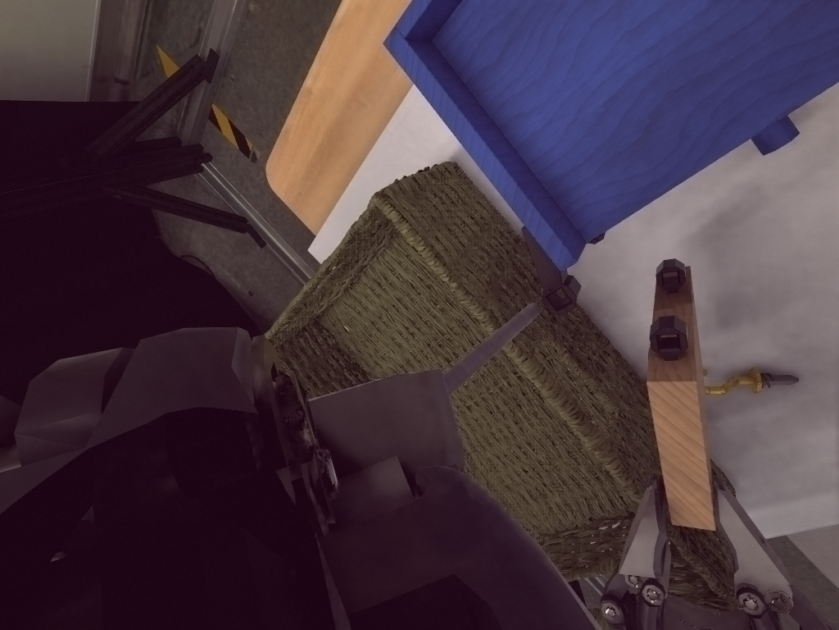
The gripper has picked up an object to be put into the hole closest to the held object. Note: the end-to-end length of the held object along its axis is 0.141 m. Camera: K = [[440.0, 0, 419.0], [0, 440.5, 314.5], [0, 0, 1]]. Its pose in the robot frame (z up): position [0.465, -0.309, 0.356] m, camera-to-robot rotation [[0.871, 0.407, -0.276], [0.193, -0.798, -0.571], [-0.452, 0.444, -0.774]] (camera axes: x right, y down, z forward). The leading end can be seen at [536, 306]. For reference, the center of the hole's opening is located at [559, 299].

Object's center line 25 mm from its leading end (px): [515, 325]
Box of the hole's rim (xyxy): [546, 288, 571, 310]
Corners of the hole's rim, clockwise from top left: [546, 296], [561, 288], [571, 302], [556, 310]
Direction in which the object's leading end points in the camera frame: [0.55, -0.31, 0.78]
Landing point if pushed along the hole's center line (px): [538, 303]
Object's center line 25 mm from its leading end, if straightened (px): [521, 334]

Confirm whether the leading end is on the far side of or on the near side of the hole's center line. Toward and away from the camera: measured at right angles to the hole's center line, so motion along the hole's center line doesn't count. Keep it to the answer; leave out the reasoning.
Far side

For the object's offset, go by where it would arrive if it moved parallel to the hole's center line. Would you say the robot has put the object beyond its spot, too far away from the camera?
Yes

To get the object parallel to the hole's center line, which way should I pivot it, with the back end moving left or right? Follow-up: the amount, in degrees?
Right, 8°

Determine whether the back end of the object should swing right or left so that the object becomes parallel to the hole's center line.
Right

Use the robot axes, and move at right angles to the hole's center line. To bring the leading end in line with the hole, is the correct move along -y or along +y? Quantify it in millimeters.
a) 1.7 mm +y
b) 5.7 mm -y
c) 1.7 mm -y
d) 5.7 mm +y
d

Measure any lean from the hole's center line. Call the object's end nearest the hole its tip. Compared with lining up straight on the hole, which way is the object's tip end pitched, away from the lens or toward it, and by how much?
Away from the lens, 5°

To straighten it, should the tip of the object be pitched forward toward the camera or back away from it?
The tip should be pitched forward toward the camera.

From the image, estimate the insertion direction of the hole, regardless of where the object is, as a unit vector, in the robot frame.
[0.00, 0.00, -1.00]

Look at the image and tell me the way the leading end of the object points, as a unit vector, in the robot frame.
[0.14, -0.09, -0.99]

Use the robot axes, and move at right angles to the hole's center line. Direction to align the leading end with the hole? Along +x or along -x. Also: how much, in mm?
+x, 7.1 mm
